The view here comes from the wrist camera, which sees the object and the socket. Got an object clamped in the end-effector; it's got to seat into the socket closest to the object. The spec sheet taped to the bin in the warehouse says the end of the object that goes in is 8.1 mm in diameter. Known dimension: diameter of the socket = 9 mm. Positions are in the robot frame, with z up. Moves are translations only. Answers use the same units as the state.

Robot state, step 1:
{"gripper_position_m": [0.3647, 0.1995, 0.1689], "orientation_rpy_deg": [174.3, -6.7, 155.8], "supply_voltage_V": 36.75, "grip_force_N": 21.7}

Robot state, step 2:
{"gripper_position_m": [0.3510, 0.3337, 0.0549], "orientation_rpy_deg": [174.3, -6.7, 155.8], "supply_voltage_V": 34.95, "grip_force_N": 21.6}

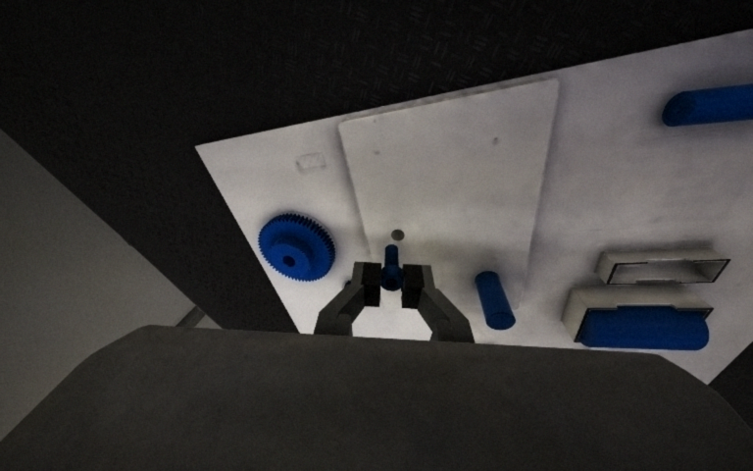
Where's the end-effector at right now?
[0.3510, 0.3337, 0.0549]
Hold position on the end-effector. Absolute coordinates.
[0.3510, 0.3337, 0.0549]
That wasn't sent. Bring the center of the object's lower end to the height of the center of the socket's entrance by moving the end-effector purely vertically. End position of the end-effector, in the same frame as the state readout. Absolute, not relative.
[0.3510, 0.3337, 0.0385]
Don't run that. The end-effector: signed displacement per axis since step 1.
[-0.0137, 0.1342, -0.1140]
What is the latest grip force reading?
21.6 N
